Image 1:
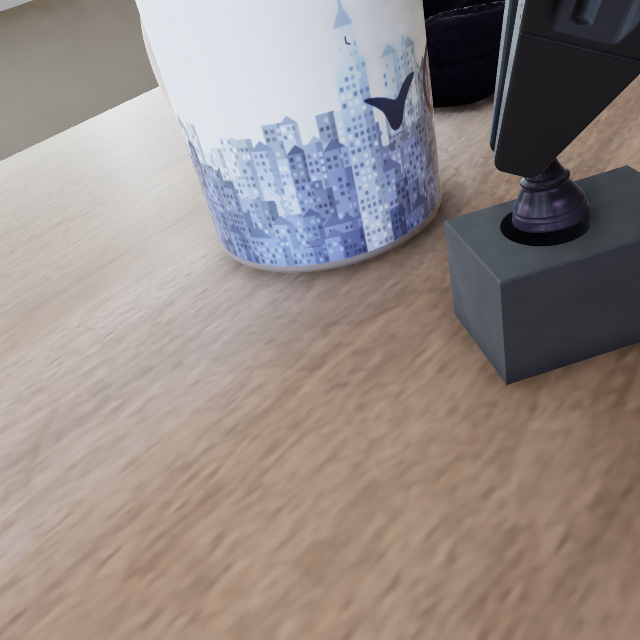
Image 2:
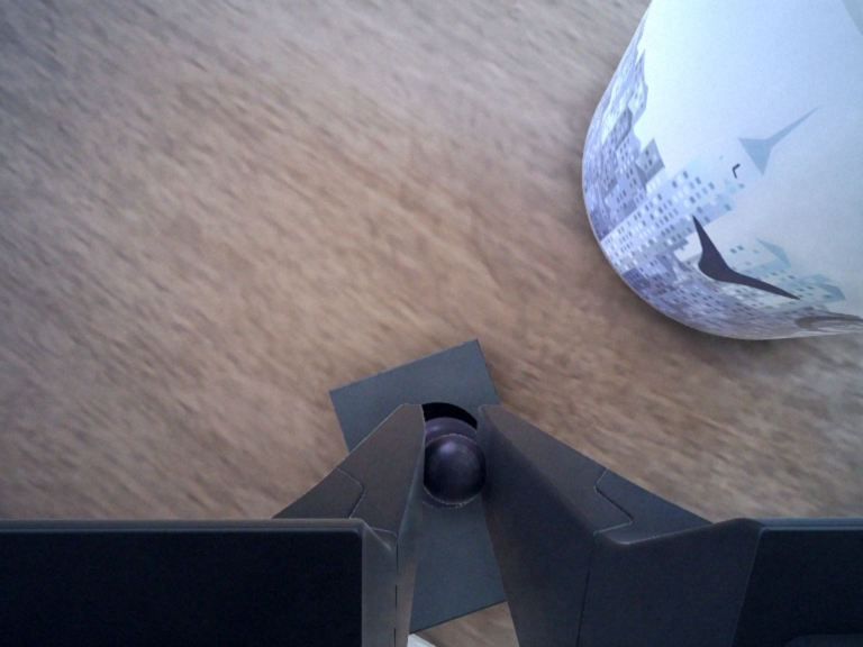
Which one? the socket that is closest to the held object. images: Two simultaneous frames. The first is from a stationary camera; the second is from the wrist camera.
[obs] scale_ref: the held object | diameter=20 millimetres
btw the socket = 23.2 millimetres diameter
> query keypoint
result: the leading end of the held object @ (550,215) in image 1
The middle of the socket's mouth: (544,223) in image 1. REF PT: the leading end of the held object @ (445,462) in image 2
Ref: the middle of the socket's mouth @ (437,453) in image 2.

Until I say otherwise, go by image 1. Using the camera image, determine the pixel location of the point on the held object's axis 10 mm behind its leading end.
(545,180)

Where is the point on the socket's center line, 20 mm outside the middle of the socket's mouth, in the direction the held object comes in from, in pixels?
(543,153)

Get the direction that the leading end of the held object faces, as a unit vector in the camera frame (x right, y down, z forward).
[0.31, 0.82, 0.48]

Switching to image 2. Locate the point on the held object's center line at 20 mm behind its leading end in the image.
(451,467)

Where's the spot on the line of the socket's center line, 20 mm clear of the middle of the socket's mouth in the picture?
(434,469)

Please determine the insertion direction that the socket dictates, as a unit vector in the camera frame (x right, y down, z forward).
[0.04, 0.08, 1.00]

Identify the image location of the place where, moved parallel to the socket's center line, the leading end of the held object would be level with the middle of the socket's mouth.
(445,461)

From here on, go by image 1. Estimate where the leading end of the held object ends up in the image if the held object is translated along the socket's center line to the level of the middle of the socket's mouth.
(550,219)

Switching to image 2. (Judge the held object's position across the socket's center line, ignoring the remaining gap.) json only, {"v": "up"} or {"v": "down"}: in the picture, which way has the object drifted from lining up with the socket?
{"v": "down"}

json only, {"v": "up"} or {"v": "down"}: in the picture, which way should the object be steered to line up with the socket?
{"v": "up"}

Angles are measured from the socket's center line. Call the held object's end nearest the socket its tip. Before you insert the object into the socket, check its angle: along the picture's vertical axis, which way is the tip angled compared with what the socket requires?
Down

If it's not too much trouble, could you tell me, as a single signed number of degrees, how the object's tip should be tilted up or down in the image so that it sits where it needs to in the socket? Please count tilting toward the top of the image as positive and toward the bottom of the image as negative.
+7°

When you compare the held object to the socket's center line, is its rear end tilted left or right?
Right

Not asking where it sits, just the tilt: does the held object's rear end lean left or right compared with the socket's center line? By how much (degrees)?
4° right

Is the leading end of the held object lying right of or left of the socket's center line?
Right
